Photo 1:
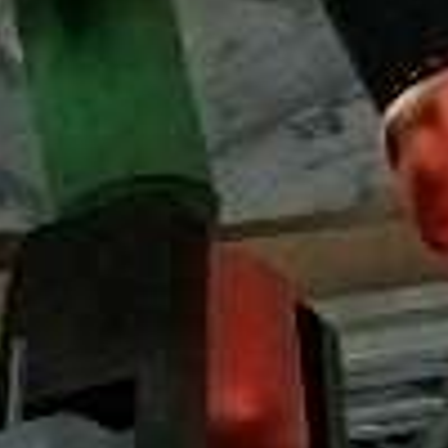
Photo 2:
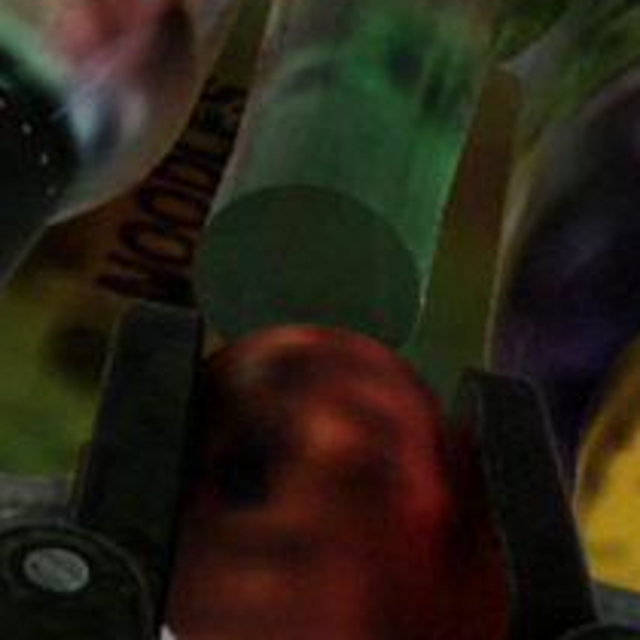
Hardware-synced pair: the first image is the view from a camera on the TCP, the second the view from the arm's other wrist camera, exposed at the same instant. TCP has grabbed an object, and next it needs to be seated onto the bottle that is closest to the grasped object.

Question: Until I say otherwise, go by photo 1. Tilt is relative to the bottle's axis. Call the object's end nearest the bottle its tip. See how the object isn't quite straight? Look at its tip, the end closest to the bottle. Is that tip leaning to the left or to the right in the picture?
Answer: Right
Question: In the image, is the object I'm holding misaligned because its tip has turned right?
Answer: Yes
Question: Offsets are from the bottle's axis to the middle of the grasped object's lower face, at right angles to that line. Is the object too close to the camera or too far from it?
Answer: Too close
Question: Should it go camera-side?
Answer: No.
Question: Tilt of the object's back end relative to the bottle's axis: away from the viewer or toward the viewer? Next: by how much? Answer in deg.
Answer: 3° toward
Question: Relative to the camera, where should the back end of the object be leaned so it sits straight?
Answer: Away from the camera
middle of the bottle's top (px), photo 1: (137, 222)
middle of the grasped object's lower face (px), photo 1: (181, 304)
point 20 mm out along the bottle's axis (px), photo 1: (168, 373)
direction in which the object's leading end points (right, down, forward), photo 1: [0.00, -0.74, 0.68]
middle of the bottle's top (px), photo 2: (307, 287)
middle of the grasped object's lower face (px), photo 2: (306, 448)
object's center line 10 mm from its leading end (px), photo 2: (305, 517)
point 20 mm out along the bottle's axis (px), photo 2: (266, 424)
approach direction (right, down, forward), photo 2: [0.15, -0.60, 0.78]
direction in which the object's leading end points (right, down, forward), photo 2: [0.00, -0.54, 0.84]
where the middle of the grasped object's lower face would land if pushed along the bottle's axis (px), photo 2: (333, 345)
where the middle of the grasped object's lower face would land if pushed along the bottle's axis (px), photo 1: (157, 192)
